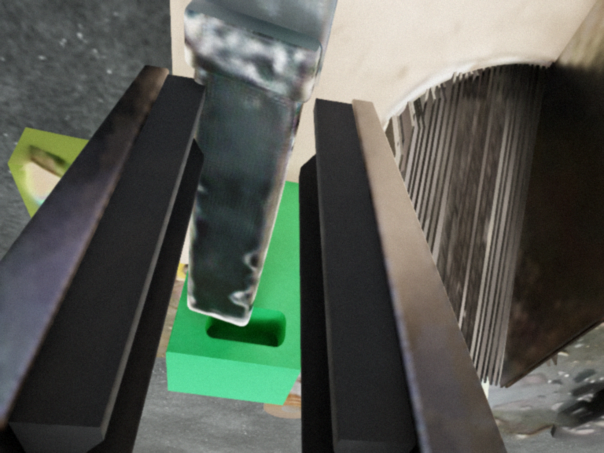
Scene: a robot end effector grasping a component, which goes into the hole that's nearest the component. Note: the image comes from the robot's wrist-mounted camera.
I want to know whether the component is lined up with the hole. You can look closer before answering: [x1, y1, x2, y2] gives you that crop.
[70, 110, 350, 390]
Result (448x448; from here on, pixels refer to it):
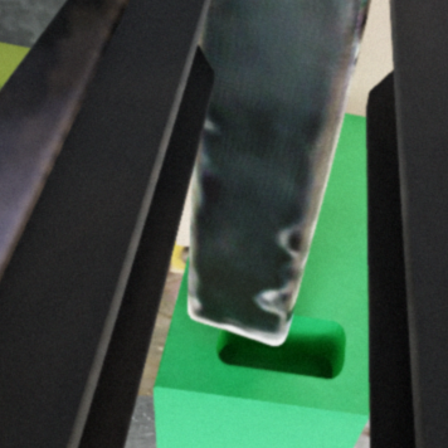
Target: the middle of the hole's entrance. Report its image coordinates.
x=282, y=342
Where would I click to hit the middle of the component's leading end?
x=239, y=321
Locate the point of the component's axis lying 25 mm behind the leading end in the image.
x=248, y=255
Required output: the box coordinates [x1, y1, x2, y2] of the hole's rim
[216, 306, 345, 378]
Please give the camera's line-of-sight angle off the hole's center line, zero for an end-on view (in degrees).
27
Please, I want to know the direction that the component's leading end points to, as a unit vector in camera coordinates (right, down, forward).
[-0.20, 0.64, 0.75]
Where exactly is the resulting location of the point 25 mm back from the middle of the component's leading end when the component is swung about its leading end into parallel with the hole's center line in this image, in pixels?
x=248, y=257
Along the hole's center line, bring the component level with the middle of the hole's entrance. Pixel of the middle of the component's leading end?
x=238, y=327
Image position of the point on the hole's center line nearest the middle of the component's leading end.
x=283, y=336
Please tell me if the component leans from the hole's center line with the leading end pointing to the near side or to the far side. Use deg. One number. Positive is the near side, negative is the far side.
1
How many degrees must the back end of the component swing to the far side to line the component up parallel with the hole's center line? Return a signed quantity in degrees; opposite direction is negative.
-1
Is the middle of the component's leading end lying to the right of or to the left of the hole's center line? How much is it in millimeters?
9.8 mm left
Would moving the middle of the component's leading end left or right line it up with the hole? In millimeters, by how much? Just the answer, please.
9.8 mm right
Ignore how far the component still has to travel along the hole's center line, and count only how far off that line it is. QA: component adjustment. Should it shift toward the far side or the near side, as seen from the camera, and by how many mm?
Near side, 1.8 mm
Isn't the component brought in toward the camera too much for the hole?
No
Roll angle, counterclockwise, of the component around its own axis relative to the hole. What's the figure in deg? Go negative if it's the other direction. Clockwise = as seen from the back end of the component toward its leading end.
-10
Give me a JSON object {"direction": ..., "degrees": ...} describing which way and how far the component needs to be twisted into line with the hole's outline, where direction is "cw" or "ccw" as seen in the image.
{"direction": "ccw", "degrees": 10}
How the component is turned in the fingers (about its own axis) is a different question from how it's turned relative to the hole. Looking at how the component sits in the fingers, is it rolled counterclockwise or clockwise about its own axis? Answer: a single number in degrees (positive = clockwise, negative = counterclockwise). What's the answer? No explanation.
13
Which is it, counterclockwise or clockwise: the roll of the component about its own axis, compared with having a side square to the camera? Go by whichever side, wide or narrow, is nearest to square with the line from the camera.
clockwise
